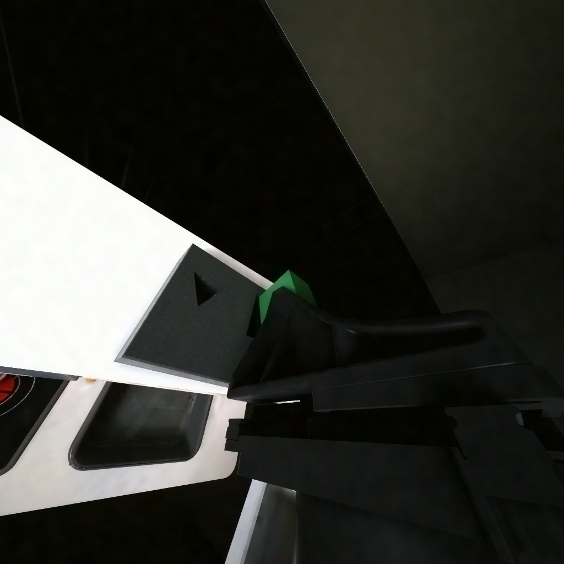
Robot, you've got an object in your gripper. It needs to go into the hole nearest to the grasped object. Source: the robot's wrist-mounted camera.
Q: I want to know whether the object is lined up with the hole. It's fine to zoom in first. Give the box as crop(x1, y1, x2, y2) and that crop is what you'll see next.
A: crop(220, 270, 330, 380)
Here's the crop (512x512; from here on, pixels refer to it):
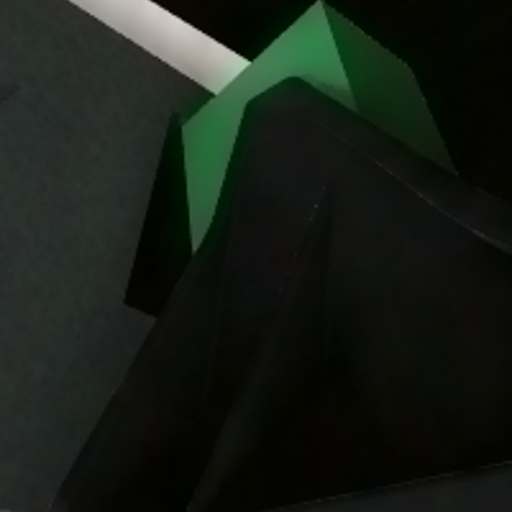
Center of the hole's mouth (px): (209, 230)
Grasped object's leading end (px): (240, 222)
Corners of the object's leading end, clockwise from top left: (181, 127), (276, 181), (305, 326), (194, 275)
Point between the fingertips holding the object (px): (326, 122)
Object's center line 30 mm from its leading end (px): (354, 126)
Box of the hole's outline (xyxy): [123, 110, 277, 357]
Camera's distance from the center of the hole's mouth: 16.9 cm
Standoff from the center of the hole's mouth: 9 mm
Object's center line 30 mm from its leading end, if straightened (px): (361, 182)
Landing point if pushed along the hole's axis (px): (210, 232)
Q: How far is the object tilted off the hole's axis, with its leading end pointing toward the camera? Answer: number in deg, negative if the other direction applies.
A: 13
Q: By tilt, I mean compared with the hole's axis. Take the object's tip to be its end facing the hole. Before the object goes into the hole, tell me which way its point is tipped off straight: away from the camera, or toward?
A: Toward
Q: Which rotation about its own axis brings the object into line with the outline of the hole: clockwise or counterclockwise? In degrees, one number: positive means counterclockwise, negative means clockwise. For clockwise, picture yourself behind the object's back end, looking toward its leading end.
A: 0
